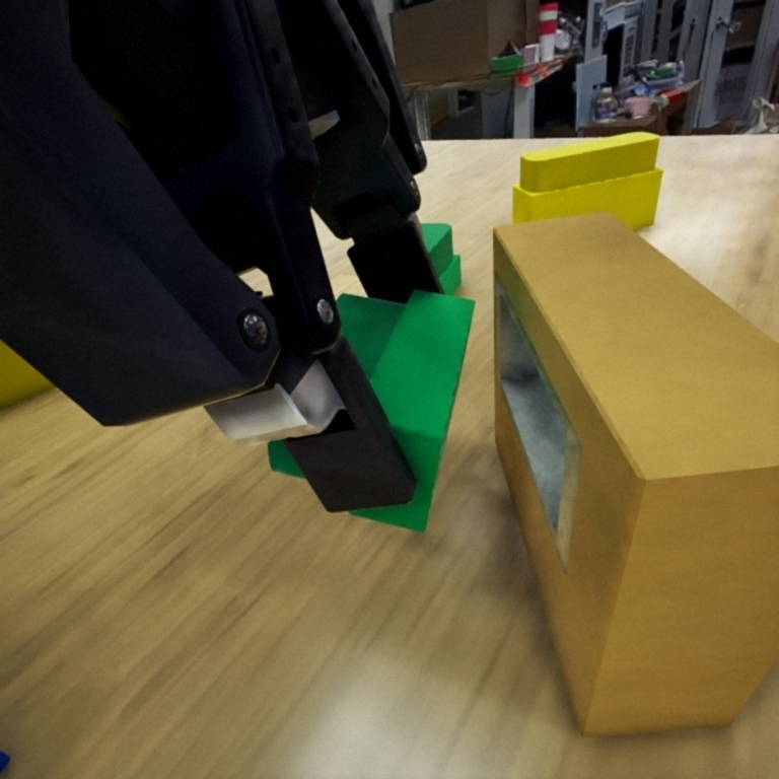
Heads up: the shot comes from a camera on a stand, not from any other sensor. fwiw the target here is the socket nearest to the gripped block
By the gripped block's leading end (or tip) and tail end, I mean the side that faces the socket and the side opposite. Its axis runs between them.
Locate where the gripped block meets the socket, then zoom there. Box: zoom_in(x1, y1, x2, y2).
zoom_in(250, 230, 650, 630)
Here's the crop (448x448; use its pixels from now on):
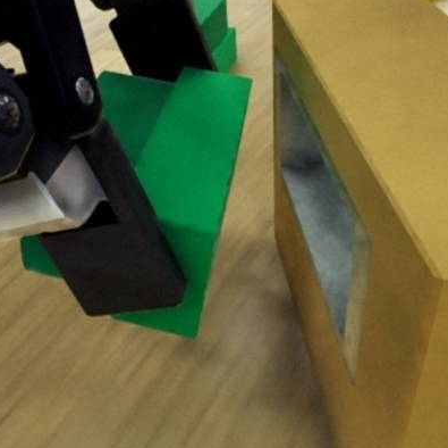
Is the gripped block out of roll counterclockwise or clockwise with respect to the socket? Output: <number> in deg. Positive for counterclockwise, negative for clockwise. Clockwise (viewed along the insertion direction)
0
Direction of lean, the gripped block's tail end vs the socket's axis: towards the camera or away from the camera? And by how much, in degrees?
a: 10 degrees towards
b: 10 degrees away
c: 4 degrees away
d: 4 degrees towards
c
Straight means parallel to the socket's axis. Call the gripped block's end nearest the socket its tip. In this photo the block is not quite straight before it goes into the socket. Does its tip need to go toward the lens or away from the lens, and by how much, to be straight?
Away from the lens, 4°
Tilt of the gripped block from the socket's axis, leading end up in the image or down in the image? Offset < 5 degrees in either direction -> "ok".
Down
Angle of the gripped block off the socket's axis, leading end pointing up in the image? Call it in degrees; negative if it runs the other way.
-19
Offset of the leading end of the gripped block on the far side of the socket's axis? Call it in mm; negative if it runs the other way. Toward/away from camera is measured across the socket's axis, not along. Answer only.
-1
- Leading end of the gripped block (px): (227, 194)
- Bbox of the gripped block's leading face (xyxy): [195, 77, 253, 341]
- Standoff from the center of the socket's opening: 19 mm
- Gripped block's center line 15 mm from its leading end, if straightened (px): (165, 201)
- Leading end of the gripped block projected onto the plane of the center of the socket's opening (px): (308, 184)
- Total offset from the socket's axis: 2 mm
